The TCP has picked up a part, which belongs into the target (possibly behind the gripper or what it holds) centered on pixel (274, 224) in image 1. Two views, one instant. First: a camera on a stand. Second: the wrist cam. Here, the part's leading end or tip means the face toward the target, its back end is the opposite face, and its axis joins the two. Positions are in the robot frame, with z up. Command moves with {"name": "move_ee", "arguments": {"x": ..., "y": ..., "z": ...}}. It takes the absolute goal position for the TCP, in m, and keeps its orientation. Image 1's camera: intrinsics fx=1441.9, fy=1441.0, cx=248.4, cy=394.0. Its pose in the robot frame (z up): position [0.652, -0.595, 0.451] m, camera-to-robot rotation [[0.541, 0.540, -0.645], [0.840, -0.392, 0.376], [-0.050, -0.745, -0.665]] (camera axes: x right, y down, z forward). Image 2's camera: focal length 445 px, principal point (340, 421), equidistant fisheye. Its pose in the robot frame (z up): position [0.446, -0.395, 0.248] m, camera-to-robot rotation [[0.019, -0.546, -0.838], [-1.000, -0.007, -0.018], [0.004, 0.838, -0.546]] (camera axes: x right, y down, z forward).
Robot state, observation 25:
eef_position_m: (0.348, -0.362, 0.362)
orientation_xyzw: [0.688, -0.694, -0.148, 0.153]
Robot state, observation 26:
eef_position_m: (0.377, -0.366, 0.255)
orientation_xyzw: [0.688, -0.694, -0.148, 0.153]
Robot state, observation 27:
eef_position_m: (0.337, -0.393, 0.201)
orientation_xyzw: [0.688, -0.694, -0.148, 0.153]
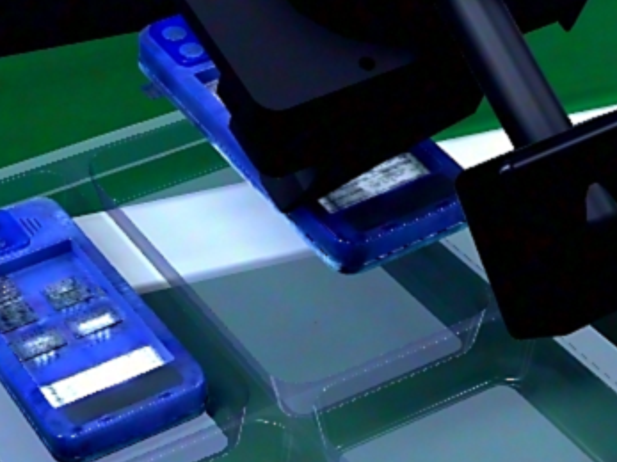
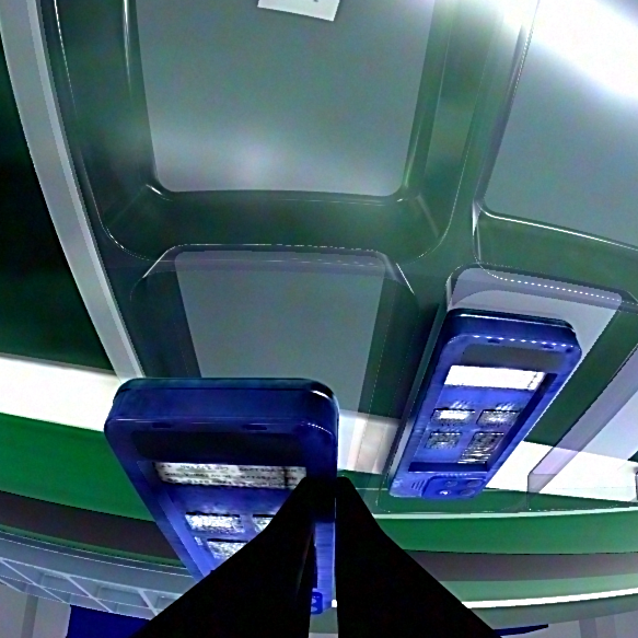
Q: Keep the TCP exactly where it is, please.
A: {"name": "move_ee", "arguments": {"x": 0.337, "y": -0.393, "z": 0.201}}
